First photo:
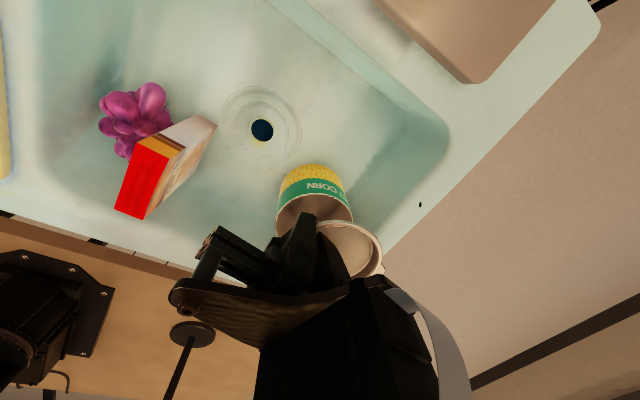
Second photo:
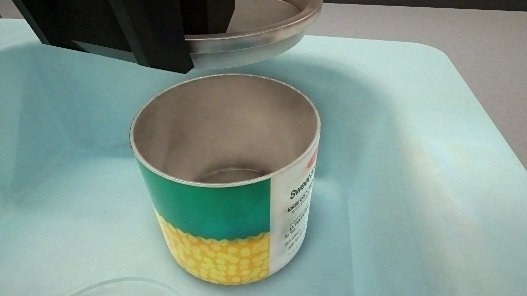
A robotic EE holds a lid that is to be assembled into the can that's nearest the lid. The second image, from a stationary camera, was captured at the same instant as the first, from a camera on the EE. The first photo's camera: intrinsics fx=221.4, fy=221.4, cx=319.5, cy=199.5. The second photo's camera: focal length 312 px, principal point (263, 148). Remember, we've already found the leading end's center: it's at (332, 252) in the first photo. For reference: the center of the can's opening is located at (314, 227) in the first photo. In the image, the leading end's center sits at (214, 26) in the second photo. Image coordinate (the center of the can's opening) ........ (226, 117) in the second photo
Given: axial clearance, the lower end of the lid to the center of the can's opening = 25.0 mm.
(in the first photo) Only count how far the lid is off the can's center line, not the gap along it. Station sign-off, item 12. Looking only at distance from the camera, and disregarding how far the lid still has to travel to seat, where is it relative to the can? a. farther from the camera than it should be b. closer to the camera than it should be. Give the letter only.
a
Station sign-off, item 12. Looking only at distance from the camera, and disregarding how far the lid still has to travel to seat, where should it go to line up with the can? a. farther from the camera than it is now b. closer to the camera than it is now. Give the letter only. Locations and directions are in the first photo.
b
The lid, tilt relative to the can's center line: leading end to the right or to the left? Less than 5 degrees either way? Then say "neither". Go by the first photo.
neither
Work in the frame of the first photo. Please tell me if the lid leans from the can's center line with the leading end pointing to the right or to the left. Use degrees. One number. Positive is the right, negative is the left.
1
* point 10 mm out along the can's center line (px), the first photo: (315, 236)
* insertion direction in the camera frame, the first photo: [-0.07, -0.52, 0.85]
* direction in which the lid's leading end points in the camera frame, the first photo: [-0.06, -0.52, 0.85]
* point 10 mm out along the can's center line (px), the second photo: (224, 89)
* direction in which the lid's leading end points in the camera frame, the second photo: [0.01, 0.75, 0.66]
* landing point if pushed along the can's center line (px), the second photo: (222, 99)
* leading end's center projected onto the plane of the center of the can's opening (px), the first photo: (328, 228)
